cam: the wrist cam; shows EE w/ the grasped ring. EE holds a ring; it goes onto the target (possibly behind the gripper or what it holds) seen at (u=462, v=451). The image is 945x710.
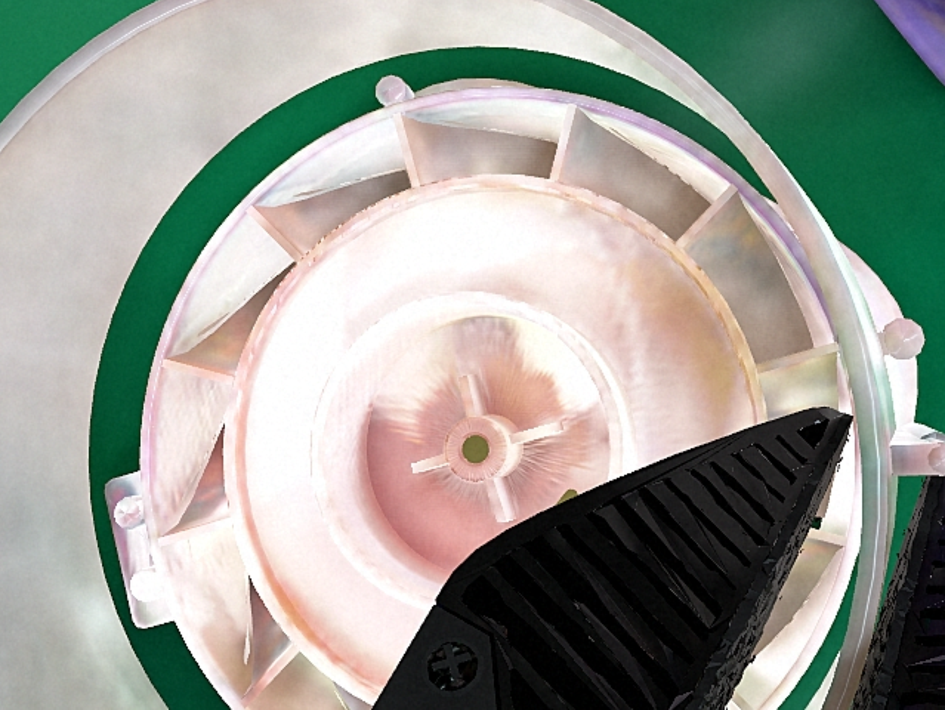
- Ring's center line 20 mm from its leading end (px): (412, 458)
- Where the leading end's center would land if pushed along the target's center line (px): (466, 448)
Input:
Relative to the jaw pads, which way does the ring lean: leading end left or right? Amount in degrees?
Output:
5 degrees left
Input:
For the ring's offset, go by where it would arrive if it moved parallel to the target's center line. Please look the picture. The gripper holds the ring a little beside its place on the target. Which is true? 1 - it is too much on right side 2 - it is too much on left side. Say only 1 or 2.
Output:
1
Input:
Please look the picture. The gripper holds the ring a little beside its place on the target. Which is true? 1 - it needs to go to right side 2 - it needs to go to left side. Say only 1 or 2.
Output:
2
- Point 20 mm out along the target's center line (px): (430, 455)
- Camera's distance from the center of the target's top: 18.4 cm
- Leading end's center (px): (456, 449)
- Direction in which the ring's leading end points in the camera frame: [0.21, 0.08, 0.97]
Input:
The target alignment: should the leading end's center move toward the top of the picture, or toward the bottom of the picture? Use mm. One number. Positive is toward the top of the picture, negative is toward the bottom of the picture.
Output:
-0.4
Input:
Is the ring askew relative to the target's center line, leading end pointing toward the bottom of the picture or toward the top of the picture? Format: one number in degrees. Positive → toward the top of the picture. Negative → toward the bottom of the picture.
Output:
+1
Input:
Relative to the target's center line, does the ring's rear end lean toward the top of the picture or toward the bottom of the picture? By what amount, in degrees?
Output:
1 degree down
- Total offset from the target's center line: 0.7 mm
